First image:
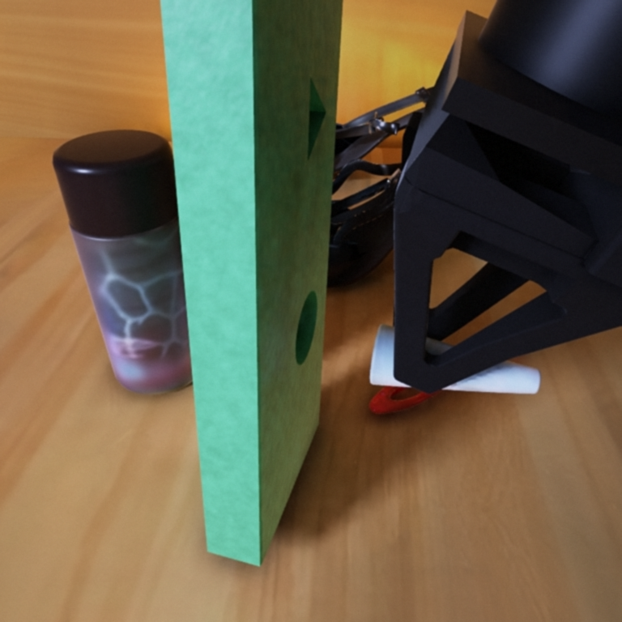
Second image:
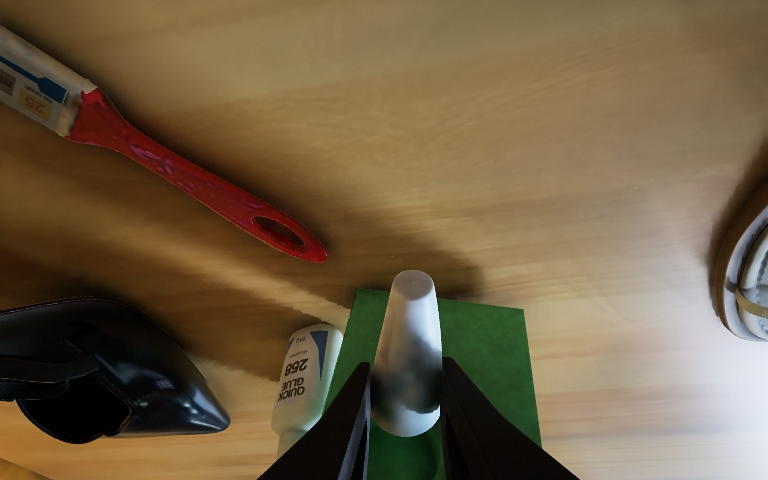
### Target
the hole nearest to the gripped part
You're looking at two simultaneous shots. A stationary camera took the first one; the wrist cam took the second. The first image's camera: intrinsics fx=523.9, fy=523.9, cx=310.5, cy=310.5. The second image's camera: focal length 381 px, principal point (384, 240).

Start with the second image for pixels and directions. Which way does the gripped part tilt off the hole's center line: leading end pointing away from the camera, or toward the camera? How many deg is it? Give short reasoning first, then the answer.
Leading end at (403, 401)
50 mm back along its center line: (411, 301)
If it were straight, that would be at (413, 301)
The difference has a component of 0.7 px toward the camera
At about 3.5 px/mm, that's 0.7 / 3.5 = 0.2 mm
Its tail end leans asin(0.2 / 50) = 0° that way
Answer: 0 degrees

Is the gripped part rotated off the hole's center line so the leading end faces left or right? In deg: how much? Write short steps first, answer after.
Leading end at (403, 401)
50 mm back along its center line: (411, 301)
If it were straight, that would be at (413, 301)
The difference has a component of 1.0 px left
At about 4.45 px/mm, that's 1.0 / 4.45 = 0.2 mm
Its tail end leans asin(0.2 / 50) = 0° that way
Answer: 0 degrees

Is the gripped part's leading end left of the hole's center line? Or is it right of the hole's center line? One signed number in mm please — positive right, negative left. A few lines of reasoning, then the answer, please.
Leading end at (403, 401), hole at (398, 450)
Gap along the axis ≈ 26.4 mm
Pushed straight in, it lands at (400, 434)
Its miss has a component of 1.0 px right
Scale that way ≈ 2.82 px/mm
Offset = 1.0 / 2.82 = 0.4 mm
Answer: 0.4

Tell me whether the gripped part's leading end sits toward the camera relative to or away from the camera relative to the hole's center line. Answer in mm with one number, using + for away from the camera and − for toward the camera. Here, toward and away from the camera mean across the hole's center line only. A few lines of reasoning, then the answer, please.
The second image: leading end at (403, 401), hole at (398, 450)
The first image: leading end at (375, 353), hole at (306, 327)
Let g be the gap along the axis, d the offset away from the second image's camera, and s the offset to the right in the second image
s ≈ 0.4 mm
In the second image it looks 13.8 mm out along the axis: 0.32 g + 0.95 d = 13.8
In the first image it looks 26.4 mm out along the axis: 0.98 g + 0.12 d - 0.19 s = 26.4
Solving: g = 26.3 mm, d = 5.7 mm
Answer: 5.7
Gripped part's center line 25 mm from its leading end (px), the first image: (444, 365)
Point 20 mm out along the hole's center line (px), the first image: (359, 336)
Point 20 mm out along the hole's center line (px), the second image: (400, 427)
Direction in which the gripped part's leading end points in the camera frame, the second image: [0.00, 0.73, 0.68]
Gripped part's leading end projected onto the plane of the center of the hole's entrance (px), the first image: (306, 340)
